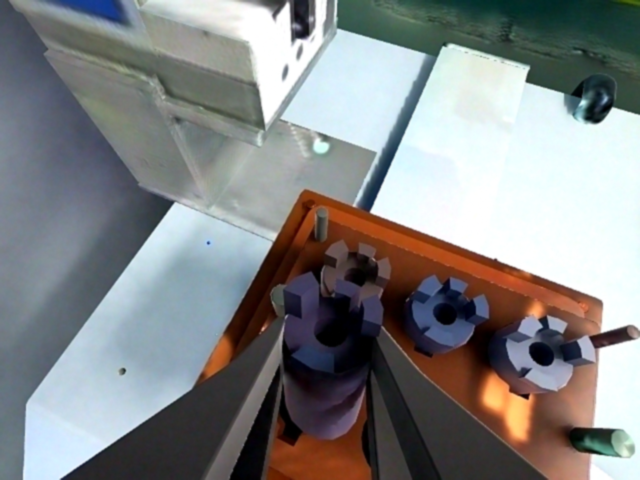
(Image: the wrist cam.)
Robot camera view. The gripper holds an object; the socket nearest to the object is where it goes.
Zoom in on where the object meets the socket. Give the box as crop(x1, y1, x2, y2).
crop(190, 230, 440, 480)
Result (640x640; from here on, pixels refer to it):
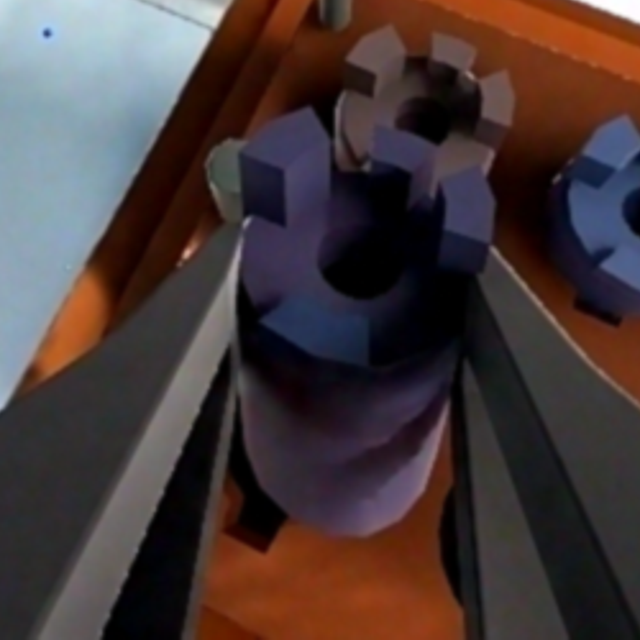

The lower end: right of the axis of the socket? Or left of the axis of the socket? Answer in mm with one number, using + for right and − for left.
9

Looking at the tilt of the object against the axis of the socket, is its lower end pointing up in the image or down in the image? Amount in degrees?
Down, 20°

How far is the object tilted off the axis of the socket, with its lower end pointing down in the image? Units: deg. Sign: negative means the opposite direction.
20

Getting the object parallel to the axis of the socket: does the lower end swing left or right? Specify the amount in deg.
Right, 1°

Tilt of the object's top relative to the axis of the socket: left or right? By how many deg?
Right, 1°
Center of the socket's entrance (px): [286, 437]
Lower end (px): [340, 438]
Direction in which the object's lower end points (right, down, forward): [-0.02, 0.72, 0.69]
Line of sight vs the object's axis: 22°
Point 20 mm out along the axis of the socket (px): [282, 432]

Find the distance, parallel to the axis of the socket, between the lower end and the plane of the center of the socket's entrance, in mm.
Can't tell exactly from nearly end-on: about 4 to 22 mm. A side view would help.
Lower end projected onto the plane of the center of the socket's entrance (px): [339, 441]
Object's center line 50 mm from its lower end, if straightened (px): [351, 418]
